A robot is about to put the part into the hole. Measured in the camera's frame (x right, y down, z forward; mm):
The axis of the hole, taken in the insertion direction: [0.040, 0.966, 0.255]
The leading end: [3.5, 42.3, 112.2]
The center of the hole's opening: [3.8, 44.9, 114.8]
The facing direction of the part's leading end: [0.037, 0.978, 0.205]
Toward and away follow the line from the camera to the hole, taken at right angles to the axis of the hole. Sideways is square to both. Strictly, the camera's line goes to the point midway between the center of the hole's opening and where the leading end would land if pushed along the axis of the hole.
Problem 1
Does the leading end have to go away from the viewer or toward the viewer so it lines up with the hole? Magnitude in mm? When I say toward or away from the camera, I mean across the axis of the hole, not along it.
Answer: away, 1.9 mm
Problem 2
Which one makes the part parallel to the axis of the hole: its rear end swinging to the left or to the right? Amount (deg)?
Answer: 0°
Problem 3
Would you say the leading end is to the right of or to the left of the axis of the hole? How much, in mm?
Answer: left, 0.1 mm
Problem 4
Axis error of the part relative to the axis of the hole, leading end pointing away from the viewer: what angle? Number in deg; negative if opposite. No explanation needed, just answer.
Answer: -3
